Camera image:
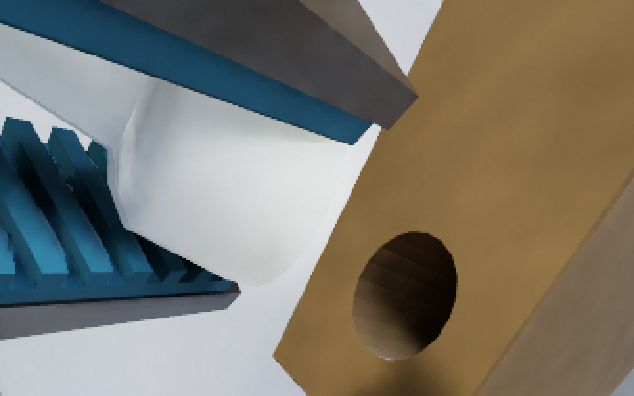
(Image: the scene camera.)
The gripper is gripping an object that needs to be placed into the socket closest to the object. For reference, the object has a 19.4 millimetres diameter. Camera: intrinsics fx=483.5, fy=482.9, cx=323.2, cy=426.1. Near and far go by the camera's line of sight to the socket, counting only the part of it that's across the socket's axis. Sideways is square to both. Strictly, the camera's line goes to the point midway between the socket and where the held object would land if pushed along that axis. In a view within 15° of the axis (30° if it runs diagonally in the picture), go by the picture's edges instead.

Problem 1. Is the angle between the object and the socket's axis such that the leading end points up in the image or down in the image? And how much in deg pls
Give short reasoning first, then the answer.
Leading end at (282, 199)
20 mm back along its center line: (76, 67)
If it were straight, that would be at (76, 103)
The difference has a component of 37.5 px up in the image
At about 14.71 px/mm, that's 37.5 / 14.71 = 2.5 mm
Its tail end leans asin(2.5 / 20) = 7° that way, so its leading end points down in the image
Answer: down, 7°
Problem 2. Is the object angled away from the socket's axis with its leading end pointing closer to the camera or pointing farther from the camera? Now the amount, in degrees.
closer, 9°
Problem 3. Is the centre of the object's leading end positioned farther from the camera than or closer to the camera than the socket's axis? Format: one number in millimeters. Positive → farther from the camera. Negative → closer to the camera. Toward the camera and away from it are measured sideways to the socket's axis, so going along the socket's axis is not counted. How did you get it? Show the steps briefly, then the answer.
Leading end at (282, 199), socket at (400, 296)
Gap along the axis ≈ 33.1 mm
Pushed straight in, it lands at (449, 278)
Its miss has a component of 37.5 px closer to the camera
Scale that way ≈ 5.02 px/mm
Offset = 37.5 / 5.02 = 7.5 mm
Answer: -7.5
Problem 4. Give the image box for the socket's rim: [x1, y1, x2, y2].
[353, 231, 457, 359]
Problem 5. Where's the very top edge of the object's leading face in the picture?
(325, 104)
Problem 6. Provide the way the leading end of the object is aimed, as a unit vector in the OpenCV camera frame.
[0.74, 0.22, 0.63]
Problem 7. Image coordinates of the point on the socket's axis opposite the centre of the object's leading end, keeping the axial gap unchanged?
(231, 235)
